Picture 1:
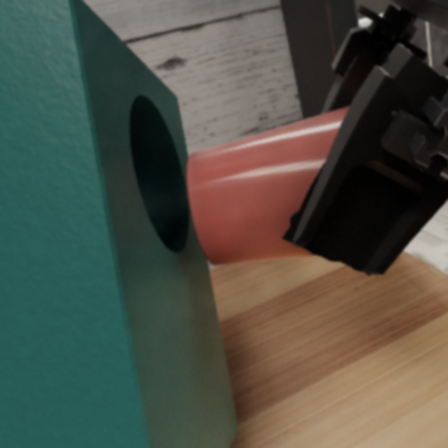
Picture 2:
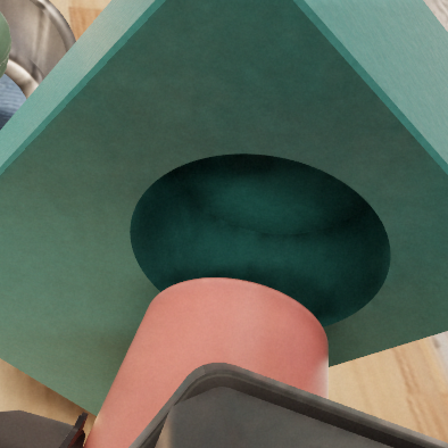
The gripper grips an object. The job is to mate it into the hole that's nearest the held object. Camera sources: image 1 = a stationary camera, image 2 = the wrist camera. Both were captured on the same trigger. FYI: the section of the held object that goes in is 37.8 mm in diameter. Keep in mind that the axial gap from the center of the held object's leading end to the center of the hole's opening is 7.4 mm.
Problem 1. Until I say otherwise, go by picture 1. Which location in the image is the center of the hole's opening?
[163, 175]
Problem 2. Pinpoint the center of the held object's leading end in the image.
[203, 209]
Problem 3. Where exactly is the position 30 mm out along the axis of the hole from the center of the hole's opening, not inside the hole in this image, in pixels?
[271, 153]
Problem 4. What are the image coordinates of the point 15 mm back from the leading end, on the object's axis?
[255, 199]
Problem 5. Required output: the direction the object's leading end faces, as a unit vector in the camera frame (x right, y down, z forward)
[-0.98, 0.19, 0.01]
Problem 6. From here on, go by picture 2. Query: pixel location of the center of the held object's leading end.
[234, 335]
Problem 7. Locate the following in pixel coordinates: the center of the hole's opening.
[253, 257]
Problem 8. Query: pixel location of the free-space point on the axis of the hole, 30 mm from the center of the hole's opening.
[219, 411]
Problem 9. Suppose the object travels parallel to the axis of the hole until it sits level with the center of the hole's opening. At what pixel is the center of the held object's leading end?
[241, 303]
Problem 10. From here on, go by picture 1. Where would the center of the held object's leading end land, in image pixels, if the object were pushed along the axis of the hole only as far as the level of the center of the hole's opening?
[178, 214]
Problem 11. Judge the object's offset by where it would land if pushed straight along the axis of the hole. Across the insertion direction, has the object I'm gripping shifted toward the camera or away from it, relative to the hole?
It has shifted away from the camera.
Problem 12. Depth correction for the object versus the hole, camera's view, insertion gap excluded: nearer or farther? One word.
nearer
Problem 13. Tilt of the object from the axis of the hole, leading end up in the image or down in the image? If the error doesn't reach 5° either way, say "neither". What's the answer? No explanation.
neither
